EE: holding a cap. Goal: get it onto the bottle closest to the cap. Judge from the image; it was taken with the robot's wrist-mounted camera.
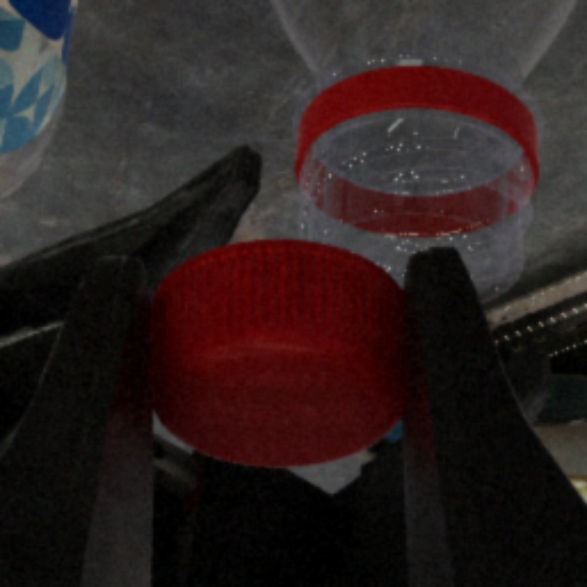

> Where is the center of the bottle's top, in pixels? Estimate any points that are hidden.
(413, 265)
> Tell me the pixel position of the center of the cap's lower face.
(280, 314)
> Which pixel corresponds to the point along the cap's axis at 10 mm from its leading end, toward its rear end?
(279, 392)
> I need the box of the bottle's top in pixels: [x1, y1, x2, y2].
[307, 209, 521, 314]
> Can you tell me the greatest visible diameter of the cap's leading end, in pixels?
256
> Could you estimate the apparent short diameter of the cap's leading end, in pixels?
142
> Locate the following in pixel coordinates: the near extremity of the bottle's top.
(421, 207)
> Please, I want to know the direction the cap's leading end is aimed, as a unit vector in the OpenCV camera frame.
[-0.01, -0.81, 0.58]
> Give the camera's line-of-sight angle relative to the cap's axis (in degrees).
56
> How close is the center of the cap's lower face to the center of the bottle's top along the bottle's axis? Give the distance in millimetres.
5.6 mm
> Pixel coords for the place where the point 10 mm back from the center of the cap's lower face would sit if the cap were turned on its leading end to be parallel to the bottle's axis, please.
(274, 396)
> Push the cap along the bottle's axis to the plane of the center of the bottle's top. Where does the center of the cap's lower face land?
(283, 271)
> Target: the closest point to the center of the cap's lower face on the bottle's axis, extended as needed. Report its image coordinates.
(412, 309)
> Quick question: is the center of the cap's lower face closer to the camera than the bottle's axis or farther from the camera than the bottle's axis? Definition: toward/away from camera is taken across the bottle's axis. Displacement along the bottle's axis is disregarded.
farther
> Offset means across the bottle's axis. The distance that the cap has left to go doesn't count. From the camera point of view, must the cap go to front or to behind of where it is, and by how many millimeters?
To front, 2.9 mm
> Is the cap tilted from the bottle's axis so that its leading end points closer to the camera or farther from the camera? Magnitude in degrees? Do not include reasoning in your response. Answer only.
6 degrees farther
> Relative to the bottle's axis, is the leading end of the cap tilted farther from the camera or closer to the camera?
farther
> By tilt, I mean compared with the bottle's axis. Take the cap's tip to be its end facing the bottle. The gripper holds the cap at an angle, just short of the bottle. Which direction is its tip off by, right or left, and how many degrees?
Left, 3 degrees
